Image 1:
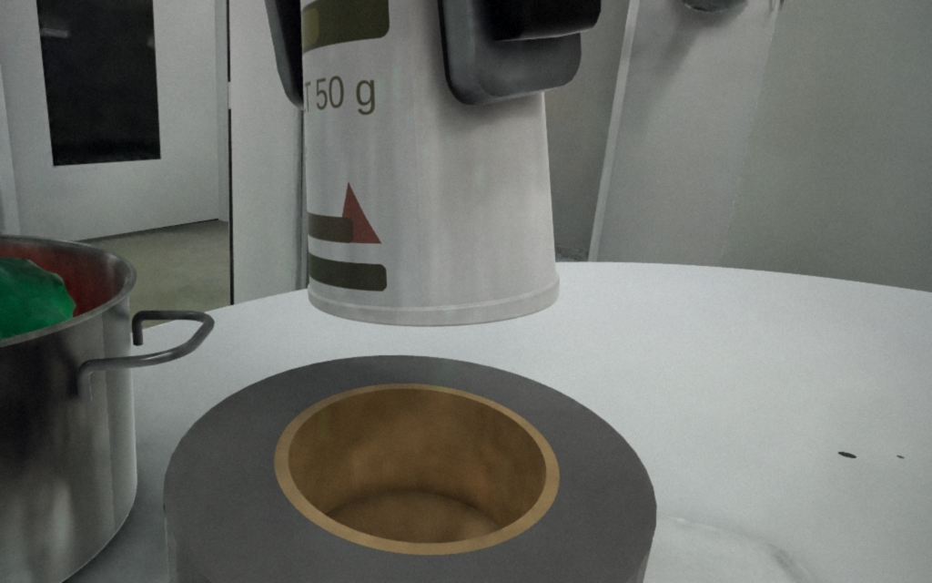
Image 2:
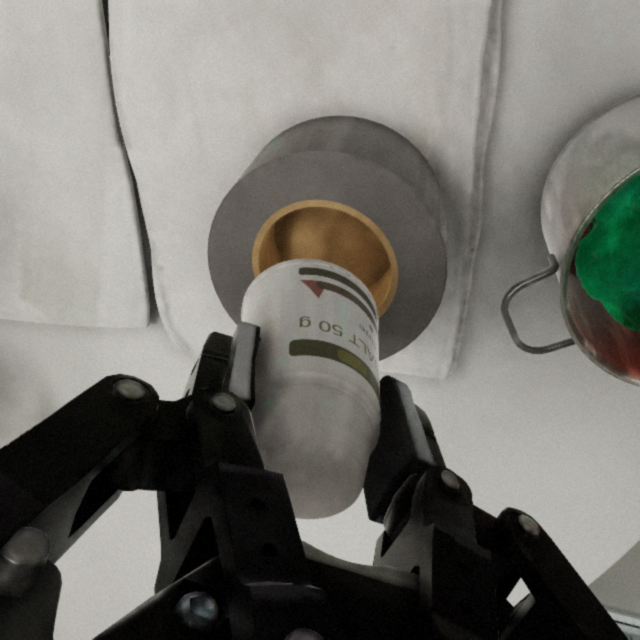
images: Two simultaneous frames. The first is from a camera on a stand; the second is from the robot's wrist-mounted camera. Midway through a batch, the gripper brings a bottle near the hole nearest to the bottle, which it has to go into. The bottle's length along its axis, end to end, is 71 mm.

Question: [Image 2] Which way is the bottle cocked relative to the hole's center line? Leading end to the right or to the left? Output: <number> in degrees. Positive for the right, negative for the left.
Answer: -8.4

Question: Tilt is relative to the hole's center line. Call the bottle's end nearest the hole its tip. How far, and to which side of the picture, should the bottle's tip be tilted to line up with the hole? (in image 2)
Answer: 8.4° to the right

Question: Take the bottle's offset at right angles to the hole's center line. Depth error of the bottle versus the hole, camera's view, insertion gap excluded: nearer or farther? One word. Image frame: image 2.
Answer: farther

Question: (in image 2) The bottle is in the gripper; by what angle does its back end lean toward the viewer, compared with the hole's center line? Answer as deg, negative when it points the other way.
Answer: -1.0
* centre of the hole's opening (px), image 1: (419, 451)
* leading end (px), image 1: (434, 292)
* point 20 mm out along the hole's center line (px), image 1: (427, 355)
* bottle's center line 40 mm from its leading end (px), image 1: (429, 53)
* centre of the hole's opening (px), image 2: (324, 271)
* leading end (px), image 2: (310, 318)
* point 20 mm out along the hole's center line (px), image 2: (315, 298)
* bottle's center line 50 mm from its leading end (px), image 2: (305, 428)
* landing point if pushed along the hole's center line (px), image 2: (324, 273)
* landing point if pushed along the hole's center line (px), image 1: (420, 448)

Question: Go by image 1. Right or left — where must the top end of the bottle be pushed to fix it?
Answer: It must be pushed to the right.
